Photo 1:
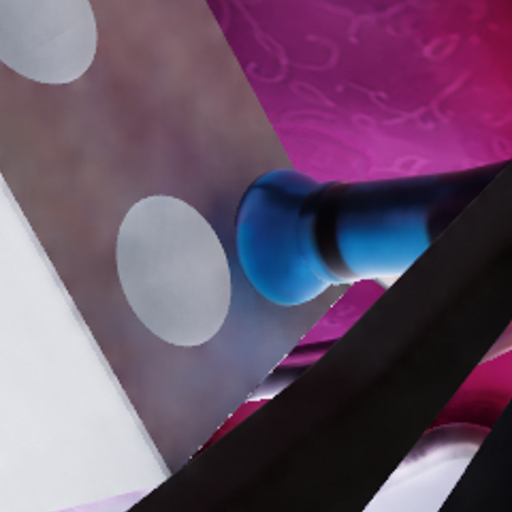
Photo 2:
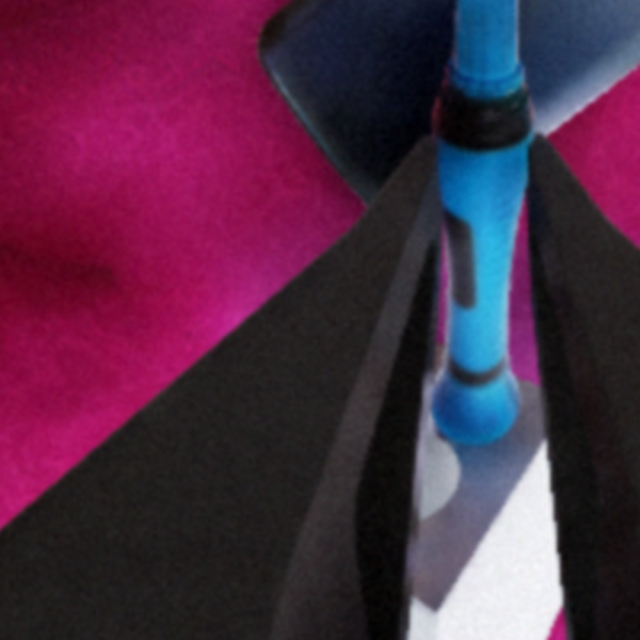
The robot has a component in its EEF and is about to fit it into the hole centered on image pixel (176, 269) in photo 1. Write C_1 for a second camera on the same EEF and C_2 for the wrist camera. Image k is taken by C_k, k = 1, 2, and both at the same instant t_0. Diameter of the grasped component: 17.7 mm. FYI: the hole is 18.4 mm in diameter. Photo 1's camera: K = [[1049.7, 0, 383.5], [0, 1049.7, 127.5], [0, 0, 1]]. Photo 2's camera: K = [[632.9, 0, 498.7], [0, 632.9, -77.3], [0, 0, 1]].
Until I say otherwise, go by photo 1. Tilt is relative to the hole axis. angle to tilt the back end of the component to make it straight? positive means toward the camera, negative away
-11°
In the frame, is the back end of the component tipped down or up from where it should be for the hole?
down
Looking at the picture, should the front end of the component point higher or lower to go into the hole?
lower
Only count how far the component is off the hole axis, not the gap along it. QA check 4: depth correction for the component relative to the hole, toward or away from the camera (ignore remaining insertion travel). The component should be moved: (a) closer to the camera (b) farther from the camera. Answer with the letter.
a
